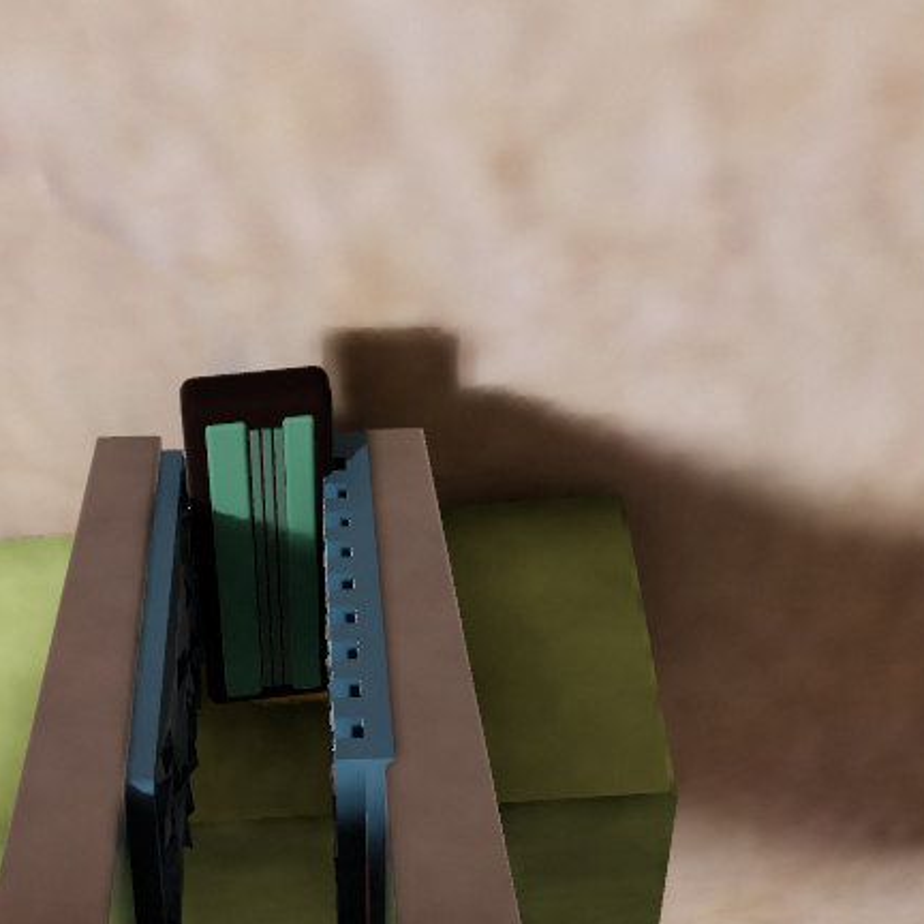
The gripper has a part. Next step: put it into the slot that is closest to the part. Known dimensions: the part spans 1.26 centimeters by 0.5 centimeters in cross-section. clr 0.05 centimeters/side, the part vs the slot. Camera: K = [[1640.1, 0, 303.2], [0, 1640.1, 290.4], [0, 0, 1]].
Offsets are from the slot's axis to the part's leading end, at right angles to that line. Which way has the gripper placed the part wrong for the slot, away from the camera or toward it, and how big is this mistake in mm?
Toward the camera, 2.1 mm.
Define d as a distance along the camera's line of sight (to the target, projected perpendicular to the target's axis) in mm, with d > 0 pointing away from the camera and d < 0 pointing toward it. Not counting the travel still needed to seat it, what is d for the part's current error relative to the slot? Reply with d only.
-2.1
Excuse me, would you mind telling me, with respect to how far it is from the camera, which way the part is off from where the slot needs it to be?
Too near the camera
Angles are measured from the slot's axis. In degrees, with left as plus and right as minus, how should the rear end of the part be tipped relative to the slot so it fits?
+6°
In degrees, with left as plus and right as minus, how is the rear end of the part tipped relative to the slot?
-6°
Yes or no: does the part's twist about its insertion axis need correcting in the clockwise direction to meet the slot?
Yes
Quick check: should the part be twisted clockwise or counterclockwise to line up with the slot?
clockwise
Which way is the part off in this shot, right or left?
It's off to the left.
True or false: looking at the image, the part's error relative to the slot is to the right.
False
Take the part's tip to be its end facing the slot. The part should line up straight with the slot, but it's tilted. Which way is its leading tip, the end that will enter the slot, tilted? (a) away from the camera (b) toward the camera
b
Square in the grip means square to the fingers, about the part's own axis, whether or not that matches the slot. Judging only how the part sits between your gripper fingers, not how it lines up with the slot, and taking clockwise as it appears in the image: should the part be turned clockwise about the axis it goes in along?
Yes
